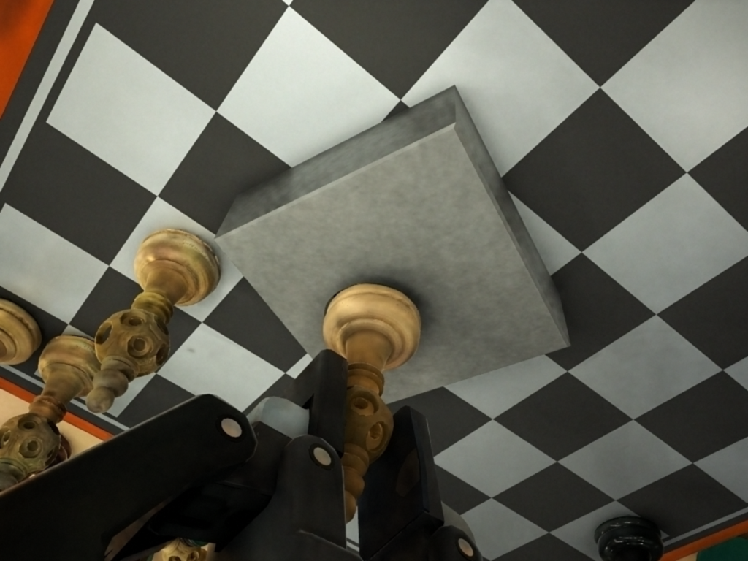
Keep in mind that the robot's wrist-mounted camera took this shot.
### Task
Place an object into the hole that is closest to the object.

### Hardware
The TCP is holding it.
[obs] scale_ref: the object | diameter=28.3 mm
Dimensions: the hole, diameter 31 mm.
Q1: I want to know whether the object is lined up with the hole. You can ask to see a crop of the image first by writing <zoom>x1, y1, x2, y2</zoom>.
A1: <zoom>120, 80, 570, 530</zoom>
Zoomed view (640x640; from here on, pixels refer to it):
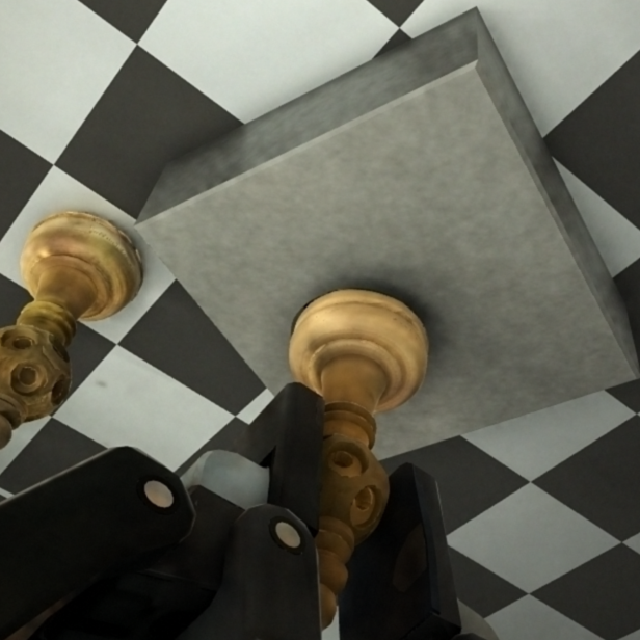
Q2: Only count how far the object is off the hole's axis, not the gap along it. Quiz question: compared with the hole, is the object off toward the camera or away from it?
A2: Toward it
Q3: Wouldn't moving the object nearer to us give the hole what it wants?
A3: No
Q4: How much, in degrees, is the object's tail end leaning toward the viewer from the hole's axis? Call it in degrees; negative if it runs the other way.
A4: 1
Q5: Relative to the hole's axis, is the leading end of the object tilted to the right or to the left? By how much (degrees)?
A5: 0°
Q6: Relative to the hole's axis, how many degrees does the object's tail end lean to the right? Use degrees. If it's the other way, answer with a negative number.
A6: 0
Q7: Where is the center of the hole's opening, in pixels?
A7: (359, 343)
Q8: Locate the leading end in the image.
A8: (361, 339)
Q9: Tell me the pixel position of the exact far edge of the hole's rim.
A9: (351, 393)
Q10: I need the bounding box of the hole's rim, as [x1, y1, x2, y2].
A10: [290, 288, 429, 393]
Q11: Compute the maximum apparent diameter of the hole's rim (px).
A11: 140
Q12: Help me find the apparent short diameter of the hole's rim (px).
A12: 103
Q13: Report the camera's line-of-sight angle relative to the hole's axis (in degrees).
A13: 41
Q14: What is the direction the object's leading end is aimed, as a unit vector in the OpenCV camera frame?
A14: [0.10, -0.59, 0.80]
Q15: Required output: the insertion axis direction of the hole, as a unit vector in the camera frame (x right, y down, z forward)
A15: [0.09, -0.60, 0.79]
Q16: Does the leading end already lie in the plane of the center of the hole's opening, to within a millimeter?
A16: no
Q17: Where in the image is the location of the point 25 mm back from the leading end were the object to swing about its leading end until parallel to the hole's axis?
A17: (348, 426)
